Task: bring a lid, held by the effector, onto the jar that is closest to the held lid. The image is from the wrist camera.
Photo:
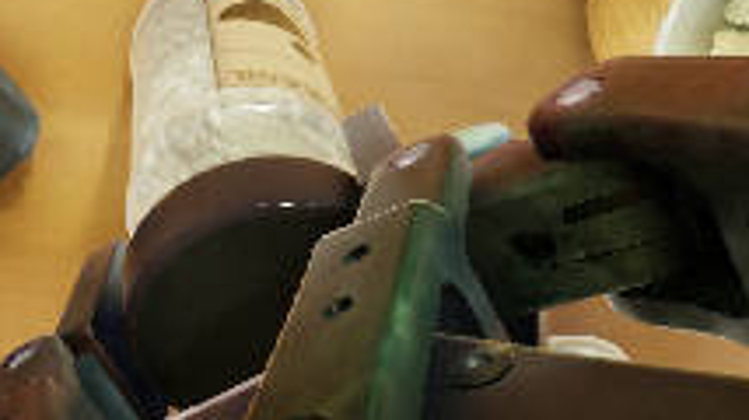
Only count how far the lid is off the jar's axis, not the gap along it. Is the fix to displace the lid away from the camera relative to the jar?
Yes
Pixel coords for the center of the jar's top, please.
[249, 218]
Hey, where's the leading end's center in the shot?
[262, 276]
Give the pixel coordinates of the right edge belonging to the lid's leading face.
[402, 250]
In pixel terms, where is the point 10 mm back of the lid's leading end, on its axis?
[271, 317]
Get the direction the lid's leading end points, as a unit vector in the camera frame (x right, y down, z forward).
[-0.05, -0.61, 0.79]
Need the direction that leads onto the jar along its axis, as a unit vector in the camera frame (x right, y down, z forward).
[-0.02, -0.60, 0.80]
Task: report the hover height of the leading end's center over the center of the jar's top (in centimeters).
2.16 cm
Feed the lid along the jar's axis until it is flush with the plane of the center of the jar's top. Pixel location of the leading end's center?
[249, 202]
